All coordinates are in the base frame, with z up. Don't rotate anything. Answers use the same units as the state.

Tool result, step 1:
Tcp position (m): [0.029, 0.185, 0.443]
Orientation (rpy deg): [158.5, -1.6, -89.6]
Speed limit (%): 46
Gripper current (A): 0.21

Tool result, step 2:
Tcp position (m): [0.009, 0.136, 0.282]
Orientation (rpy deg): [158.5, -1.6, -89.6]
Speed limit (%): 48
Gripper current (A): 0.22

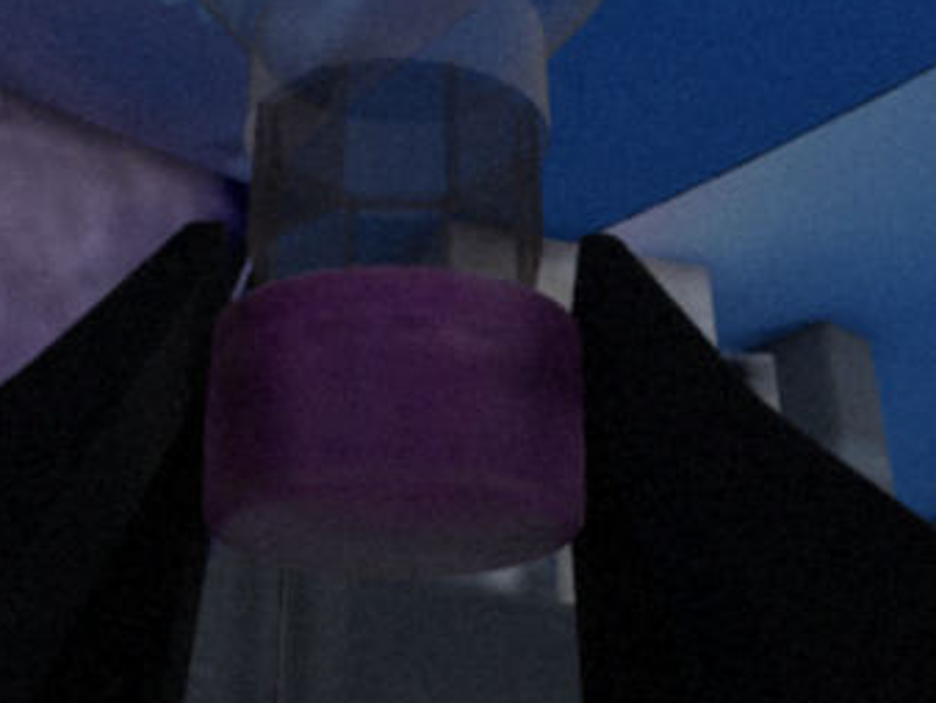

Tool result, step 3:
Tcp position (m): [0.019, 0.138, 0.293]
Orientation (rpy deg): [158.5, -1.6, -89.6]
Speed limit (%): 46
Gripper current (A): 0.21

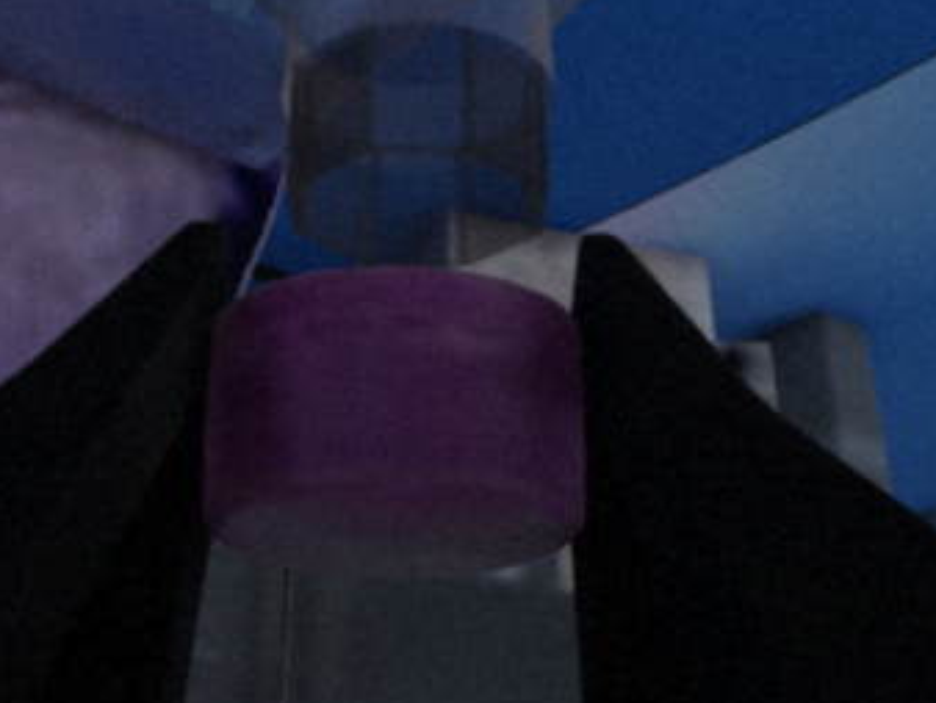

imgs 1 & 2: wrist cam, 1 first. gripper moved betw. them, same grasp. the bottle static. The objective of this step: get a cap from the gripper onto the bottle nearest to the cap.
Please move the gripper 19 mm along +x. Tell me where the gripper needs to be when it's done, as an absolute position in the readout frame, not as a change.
[0.038, 0.138, 0.293]
